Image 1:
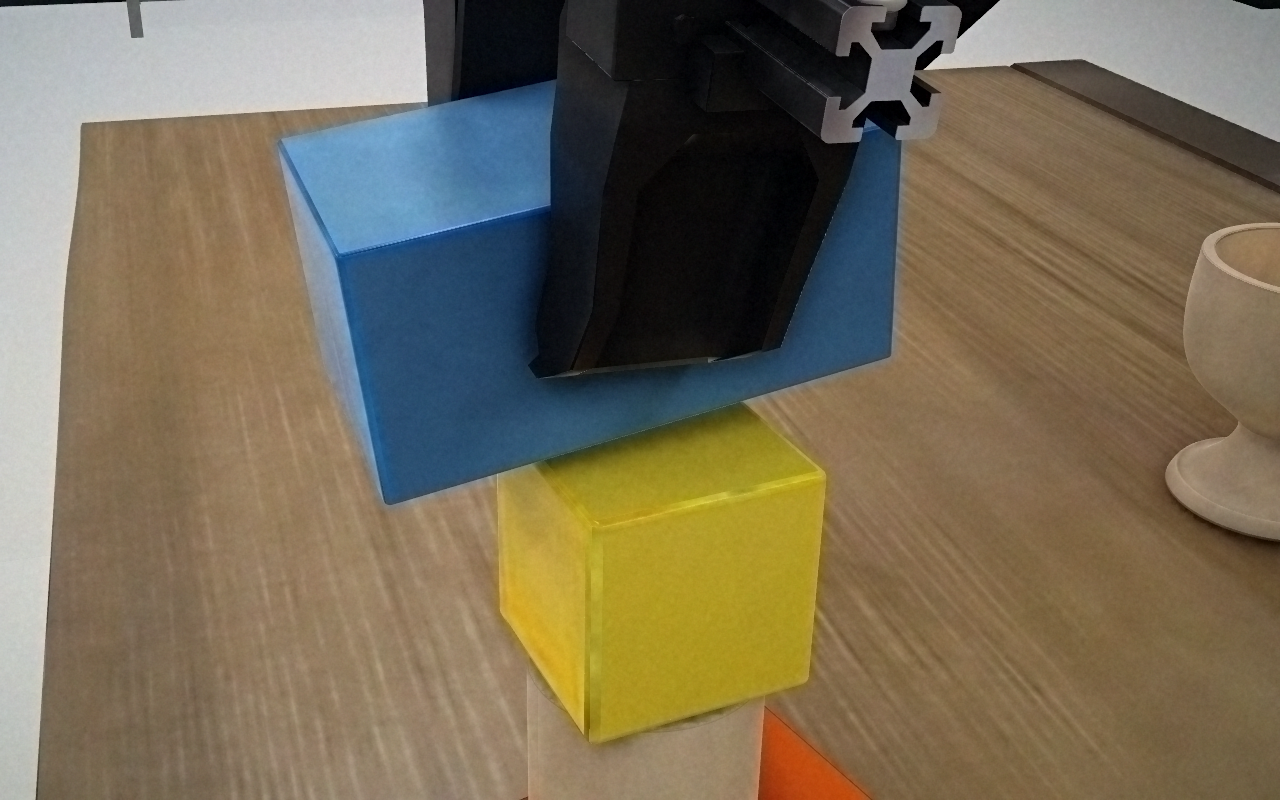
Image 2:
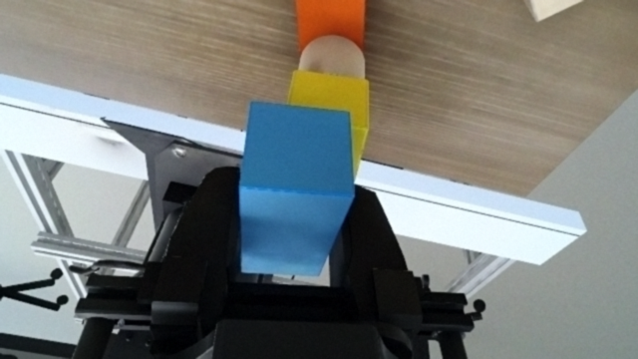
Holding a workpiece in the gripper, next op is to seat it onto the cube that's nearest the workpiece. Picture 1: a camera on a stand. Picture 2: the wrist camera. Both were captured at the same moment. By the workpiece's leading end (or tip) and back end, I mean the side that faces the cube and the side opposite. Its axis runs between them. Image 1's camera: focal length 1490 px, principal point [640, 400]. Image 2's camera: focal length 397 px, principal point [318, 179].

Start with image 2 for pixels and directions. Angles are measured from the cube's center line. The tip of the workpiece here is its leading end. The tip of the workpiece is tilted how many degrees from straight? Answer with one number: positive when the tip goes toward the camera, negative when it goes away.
+7.6°
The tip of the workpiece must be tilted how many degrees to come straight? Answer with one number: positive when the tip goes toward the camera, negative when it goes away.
-7.6°
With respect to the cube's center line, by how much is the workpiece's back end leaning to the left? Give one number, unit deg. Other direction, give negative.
-5.7
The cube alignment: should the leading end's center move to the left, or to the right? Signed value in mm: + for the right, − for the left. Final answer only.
10.0
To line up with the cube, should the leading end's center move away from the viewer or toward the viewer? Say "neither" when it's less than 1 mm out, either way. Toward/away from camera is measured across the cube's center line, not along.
toward
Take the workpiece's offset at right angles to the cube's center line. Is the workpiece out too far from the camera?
Yes
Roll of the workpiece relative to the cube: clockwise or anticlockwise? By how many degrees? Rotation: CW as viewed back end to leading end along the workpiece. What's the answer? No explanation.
clockwise, 3.7°
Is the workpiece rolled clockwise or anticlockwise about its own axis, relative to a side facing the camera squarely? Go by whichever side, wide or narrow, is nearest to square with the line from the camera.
clockwise
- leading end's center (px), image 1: [604, 363]
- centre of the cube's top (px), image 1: [657, 440]
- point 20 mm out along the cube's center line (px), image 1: [661, 278]
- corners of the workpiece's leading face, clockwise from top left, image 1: [323, 366], [778, 247], [895, 359], [385, 508]
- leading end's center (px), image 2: [292, 165]
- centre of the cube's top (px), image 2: [321, 153]
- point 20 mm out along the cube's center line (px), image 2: [317, 195]
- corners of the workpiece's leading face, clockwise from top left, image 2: [250, 100], [351, 110], [320, 209], [249, 203]
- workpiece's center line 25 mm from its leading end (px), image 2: [289, 228]
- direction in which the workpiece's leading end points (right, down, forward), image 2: [0.00, -0.84, 0.55]
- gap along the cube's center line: 5.8 mm
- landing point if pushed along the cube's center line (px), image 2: [294, 153]
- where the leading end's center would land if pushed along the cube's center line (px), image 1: [604, 407]
